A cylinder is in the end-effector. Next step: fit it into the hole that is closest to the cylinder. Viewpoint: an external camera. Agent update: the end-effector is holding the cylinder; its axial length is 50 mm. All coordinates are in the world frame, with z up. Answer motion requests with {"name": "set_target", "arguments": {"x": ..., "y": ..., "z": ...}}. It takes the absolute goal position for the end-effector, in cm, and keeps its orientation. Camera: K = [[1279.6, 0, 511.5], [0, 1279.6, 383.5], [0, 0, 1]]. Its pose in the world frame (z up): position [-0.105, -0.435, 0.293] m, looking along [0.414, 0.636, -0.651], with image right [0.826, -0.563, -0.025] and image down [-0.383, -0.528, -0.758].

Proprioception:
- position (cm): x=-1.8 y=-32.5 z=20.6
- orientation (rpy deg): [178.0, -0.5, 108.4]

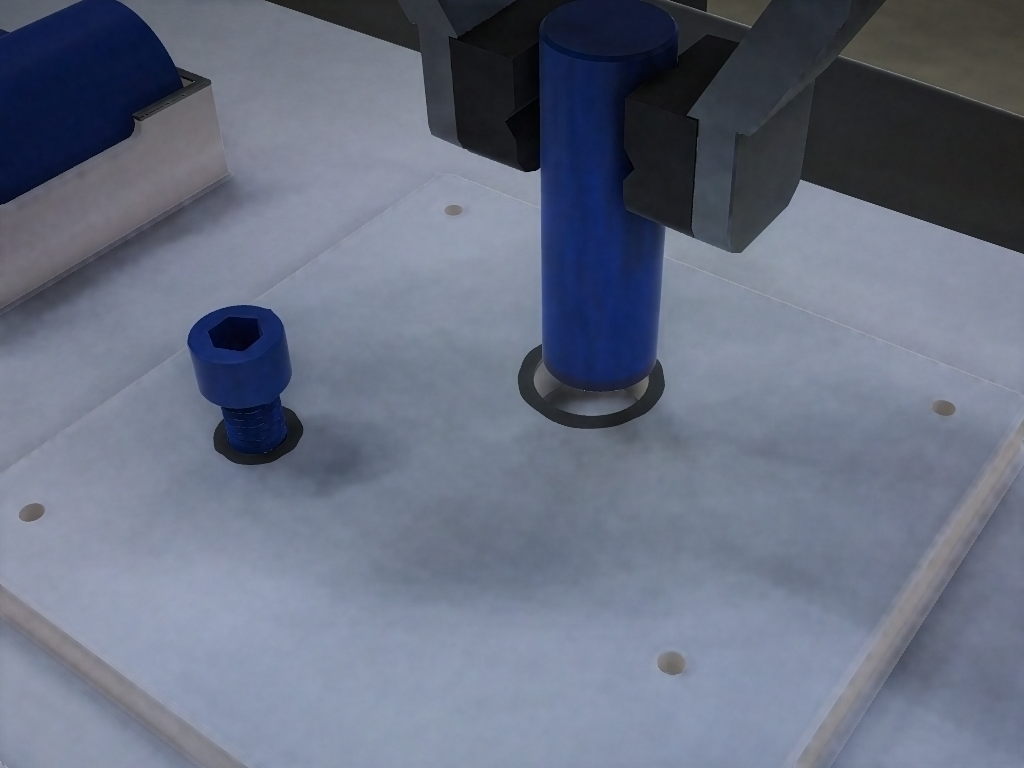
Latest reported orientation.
[178.0, -0.5, 108.4]

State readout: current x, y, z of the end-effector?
x=-1.8 y=-32.5 z=20.6
